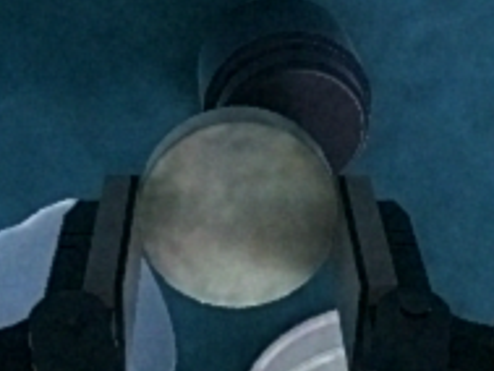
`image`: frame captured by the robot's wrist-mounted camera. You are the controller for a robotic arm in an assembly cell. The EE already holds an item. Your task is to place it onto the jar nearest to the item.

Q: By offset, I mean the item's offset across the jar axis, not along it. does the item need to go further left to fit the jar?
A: no
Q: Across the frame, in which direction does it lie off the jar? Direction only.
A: left
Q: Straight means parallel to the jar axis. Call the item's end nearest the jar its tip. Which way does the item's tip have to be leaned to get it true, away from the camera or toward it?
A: Toward
